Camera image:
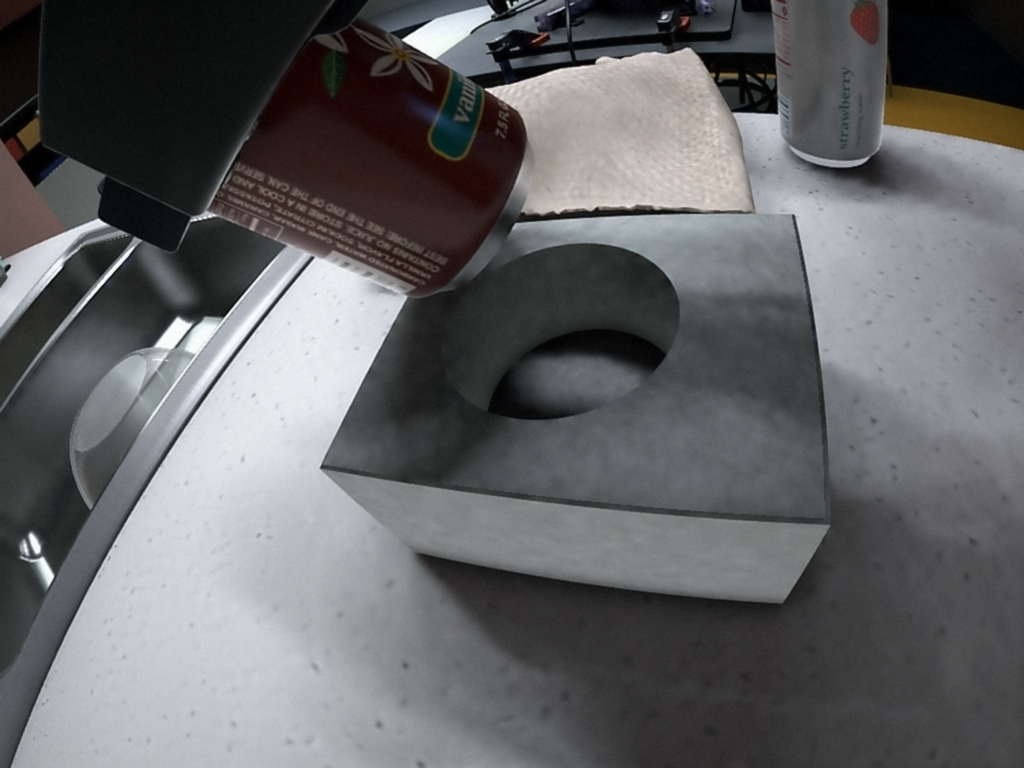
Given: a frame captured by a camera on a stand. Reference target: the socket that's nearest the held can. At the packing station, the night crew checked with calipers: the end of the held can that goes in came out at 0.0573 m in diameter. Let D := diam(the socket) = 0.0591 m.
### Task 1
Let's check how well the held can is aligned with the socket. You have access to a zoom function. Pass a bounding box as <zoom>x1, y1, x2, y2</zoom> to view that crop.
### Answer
<zoom>150, 30, 740, 620</zoom>
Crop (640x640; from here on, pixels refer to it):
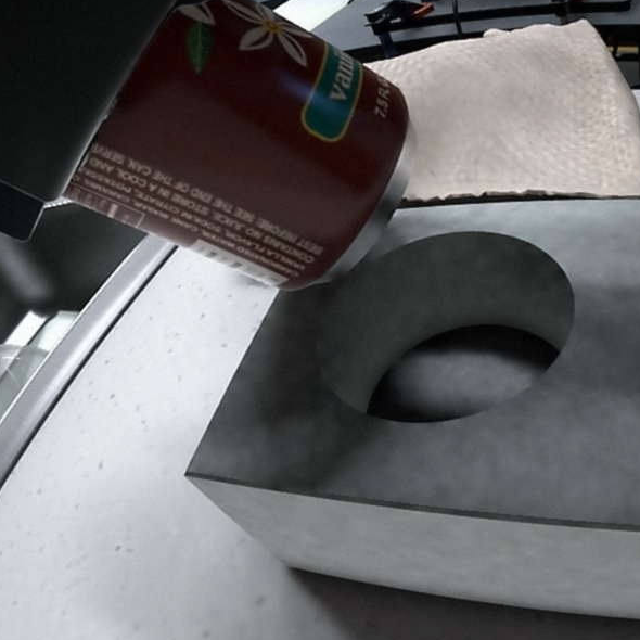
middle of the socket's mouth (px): (440, 312)
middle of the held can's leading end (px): (358, 199)
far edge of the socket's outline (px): (411, 241)
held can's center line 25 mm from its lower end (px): (272, 152)
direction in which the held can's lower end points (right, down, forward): [0.78, 0.31, 0.54]
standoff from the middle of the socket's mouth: 15.8 mm
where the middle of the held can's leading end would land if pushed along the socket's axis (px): (378, 247)
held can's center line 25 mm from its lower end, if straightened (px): (323, 112)
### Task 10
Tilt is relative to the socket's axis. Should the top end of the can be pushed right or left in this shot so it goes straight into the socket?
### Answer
Right.
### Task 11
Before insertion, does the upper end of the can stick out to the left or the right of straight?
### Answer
left
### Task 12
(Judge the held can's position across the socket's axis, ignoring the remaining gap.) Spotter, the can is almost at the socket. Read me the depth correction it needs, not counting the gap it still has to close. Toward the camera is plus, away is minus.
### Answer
+32.6 mm
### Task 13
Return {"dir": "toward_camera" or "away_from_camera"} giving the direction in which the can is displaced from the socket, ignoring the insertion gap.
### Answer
{"dir": "away_from_camera"}
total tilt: 36 deg
